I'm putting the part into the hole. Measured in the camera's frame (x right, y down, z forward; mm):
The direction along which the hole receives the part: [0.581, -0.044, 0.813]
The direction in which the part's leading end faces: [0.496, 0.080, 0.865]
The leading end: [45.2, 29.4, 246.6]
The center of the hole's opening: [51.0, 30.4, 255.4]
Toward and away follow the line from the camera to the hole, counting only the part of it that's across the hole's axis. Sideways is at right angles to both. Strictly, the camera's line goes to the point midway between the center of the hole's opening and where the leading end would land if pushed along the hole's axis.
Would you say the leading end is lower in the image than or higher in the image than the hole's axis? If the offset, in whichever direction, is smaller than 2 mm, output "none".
none
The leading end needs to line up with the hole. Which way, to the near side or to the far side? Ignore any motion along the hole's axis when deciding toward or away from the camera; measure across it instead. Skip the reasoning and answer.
Far side
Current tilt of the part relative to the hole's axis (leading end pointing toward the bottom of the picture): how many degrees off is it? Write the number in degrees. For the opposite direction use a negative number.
+5
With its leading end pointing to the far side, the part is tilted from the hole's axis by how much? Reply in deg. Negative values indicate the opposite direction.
+8
